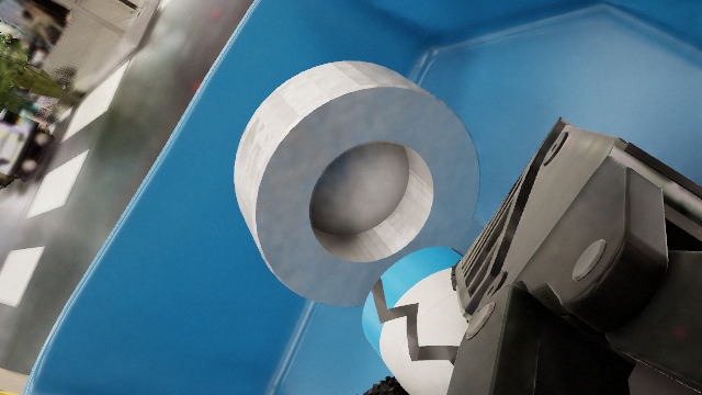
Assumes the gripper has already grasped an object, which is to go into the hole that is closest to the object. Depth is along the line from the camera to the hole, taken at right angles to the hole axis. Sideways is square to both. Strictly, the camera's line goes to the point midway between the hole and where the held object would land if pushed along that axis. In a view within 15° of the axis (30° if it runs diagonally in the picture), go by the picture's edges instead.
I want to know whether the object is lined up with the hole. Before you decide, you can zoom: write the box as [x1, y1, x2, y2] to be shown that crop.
[200, 45, 550, 395]
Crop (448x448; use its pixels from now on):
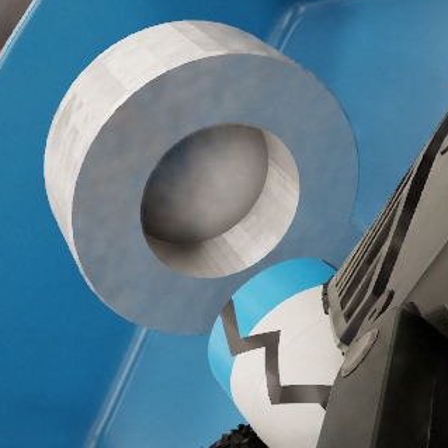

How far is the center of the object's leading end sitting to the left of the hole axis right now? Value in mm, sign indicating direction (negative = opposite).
6.2

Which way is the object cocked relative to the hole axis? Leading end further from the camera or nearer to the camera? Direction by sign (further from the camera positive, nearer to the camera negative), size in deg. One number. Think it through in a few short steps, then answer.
Leading end at (280, 326)
10 mm back along its center line: (312, 363)
If it were straight, that would be at (306, 360)
The difference has a component of 7.1 px further from the camera
At about 4.75 px/mm, that's 7.1 / 4.75 = 1.5 mm
Its tail end leans asin(1.5 / 10) = 9° that way, so its leading end points nearer to the camera
Final answer: -9

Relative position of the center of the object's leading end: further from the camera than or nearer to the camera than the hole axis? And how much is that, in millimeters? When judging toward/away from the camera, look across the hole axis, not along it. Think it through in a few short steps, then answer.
Leading end at (280, 326), hole at (222, 202)
Gap along the axis ≈ 30.6 mm
Pushed straight in, it lands at (215, 244)
Its miss has a component of 27.9 px further from the camera
Scale that way ≈ 4.34 px/mm
Offset = 27.9 / 4.34 = 6.4 mm
Final answer: 6.4 mm further

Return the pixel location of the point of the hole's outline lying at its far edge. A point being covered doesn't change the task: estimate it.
(265, 255)

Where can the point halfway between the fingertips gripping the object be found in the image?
(324, 358)

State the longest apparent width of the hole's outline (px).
170

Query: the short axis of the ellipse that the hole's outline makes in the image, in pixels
143

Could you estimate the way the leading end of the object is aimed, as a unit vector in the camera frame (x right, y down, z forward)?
[-0.43, -0.47, 0.77]

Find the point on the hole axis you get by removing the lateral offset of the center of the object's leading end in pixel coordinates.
(289, 279)

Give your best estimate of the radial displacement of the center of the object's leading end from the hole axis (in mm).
8.9
